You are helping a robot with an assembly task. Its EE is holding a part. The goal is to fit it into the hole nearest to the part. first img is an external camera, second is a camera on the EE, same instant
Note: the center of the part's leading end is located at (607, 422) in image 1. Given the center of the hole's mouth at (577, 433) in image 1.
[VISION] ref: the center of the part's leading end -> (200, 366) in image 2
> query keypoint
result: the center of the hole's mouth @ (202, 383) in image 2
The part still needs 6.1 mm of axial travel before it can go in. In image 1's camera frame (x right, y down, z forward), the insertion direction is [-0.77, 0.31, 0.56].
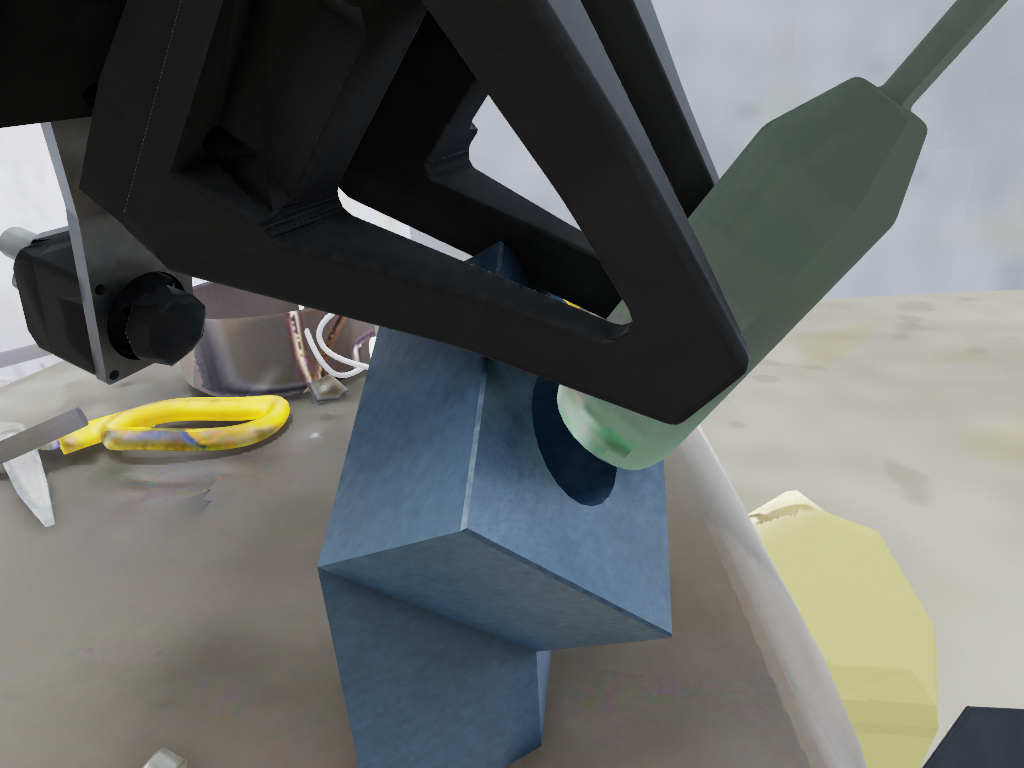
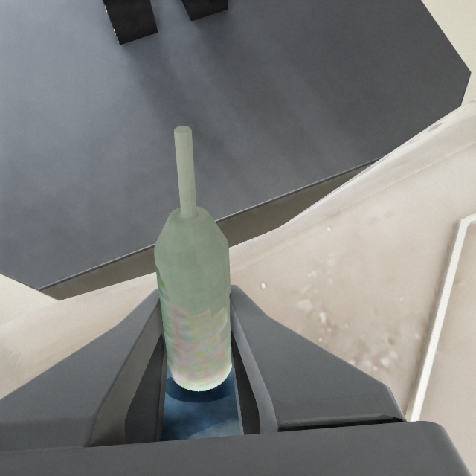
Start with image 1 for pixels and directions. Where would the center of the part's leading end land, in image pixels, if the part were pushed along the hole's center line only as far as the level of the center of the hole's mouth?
(577, 431)
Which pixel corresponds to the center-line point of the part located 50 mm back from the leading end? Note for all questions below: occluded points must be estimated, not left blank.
(830, 170)
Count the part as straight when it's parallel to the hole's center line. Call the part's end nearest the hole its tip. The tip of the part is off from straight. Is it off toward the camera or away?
away
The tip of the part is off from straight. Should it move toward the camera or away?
toward
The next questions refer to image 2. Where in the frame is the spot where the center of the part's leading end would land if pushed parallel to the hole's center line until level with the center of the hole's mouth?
(201, 383)
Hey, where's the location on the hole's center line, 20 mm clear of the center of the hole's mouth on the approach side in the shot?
(199, 325)
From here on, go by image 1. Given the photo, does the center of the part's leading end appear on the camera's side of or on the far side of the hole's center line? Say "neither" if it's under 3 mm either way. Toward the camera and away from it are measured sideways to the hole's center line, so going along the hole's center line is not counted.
neither
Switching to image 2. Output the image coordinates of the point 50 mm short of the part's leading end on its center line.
(191, 245)
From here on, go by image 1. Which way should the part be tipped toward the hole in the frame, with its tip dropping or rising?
rising
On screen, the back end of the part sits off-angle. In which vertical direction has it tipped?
Up
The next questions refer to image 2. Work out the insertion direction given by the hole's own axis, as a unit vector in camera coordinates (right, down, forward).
[0.03, 0.99, 0.16]
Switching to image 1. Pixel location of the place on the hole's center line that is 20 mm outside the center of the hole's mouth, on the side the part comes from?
(682, 399)
